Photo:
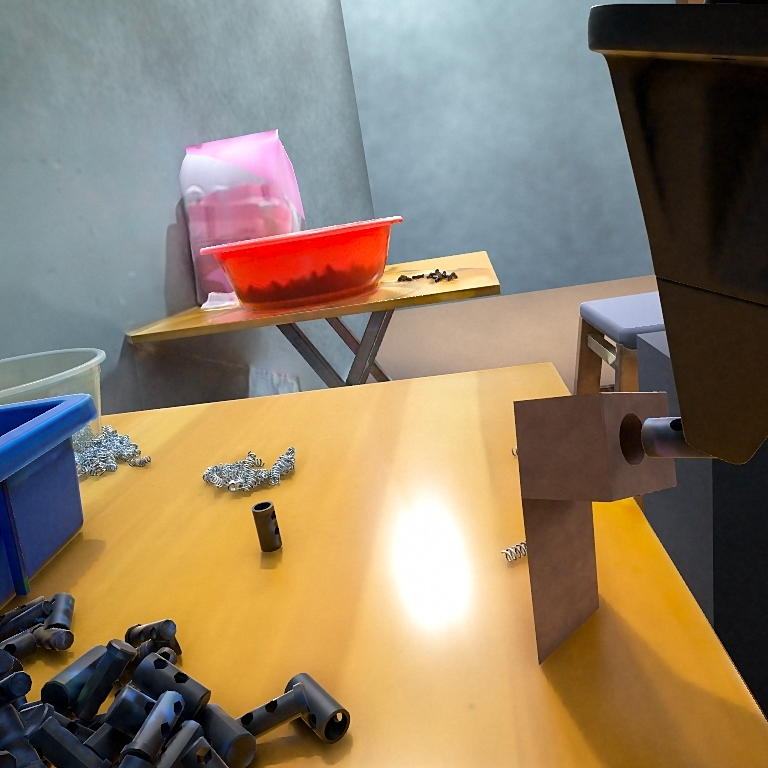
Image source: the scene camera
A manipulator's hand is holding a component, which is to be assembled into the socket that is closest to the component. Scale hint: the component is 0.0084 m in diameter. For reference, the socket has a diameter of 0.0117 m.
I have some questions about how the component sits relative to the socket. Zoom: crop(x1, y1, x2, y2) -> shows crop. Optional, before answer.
crop(590, 400, 710, 520)
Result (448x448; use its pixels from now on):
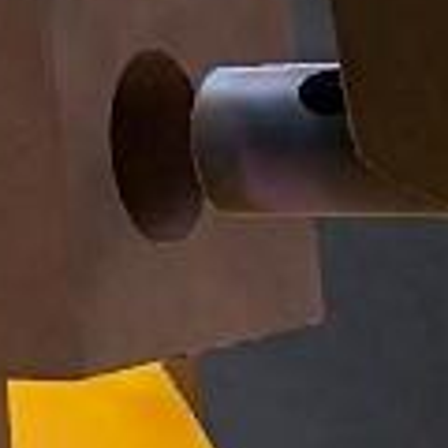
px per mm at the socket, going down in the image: 16.7
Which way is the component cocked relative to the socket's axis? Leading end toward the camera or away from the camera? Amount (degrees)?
toward, 5°
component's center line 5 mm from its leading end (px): [309, 140]
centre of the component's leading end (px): [219, 141]
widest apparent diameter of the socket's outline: 197 px
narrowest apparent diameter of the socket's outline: 97 px
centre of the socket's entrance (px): [160, 147]
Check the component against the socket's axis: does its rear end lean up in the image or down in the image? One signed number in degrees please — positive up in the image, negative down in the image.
-1
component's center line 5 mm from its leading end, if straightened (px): [306, 138]
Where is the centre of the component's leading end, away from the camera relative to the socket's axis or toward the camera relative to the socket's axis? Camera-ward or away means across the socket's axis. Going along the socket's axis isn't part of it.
toward
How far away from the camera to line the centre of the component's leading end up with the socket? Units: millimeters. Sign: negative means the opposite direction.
2.6
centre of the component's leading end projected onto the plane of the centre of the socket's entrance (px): [138, 144]
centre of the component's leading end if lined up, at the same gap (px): [240, 144]
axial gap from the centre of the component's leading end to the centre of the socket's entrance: 4.9 mm
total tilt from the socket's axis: 5°
